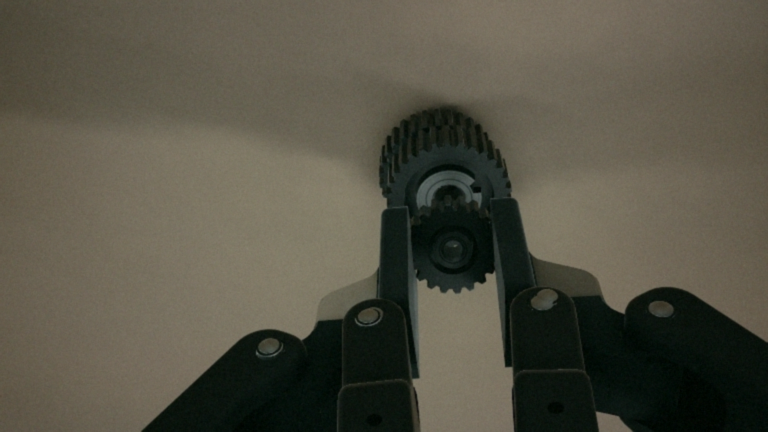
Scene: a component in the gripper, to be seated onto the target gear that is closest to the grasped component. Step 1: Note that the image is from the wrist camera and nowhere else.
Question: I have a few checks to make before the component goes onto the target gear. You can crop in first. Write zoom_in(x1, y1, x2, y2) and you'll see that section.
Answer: zoom_in(340, 100, 560, 320)
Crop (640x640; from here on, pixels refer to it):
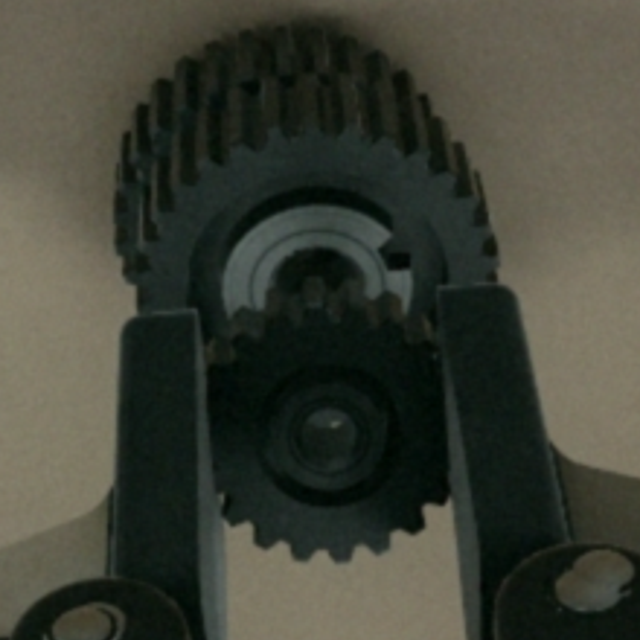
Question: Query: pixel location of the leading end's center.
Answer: (325,403)
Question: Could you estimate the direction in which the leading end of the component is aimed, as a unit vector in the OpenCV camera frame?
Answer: [0.06, -0.25, 0.97]
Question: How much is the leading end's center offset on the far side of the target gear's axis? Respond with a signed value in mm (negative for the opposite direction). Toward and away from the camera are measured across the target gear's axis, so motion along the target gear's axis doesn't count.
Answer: 3.4
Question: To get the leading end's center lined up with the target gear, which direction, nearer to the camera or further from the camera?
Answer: Nearer
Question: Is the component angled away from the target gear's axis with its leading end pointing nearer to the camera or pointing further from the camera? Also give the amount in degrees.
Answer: Further, 17.5 deg
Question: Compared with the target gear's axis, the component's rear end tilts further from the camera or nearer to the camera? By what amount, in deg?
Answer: Nearer, 17.5 deg
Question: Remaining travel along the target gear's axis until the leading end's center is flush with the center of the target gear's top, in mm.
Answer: 13.4 mm
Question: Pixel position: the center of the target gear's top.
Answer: (316,288)
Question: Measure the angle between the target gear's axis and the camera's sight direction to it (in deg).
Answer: 31.0 deg
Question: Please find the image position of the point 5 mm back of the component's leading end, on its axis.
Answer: (327,420)
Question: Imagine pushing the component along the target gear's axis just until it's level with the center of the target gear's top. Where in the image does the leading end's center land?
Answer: (318,320)
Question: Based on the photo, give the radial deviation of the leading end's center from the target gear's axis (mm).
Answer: 3.4 mm
